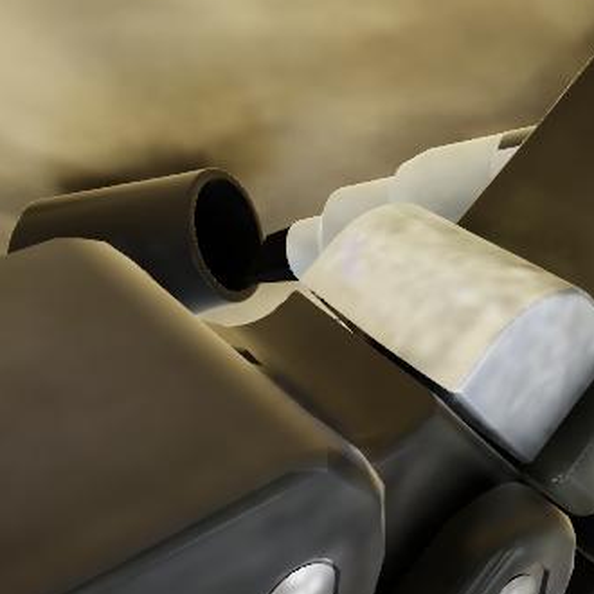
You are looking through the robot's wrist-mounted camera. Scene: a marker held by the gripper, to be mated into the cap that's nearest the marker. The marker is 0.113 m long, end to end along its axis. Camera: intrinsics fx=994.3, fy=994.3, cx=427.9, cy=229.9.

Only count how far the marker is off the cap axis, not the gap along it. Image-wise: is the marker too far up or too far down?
Too far down
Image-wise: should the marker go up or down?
Up
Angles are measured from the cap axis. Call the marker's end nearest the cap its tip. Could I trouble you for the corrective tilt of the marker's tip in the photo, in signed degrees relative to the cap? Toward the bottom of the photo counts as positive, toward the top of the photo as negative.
+3°
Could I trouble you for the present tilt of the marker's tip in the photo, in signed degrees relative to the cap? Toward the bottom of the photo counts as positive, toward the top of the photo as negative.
-3°
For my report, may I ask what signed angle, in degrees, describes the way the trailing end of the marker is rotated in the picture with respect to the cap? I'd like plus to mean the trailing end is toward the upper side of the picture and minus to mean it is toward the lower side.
-3°
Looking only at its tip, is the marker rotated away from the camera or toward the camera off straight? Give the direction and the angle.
Away from the camera, 3°
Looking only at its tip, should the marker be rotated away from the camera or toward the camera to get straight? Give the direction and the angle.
Toward the camera, 3°
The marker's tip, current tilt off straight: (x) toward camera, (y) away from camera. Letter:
y
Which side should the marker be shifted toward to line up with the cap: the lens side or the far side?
the far side
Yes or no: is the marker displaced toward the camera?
Yes
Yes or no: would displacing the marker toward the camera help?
No
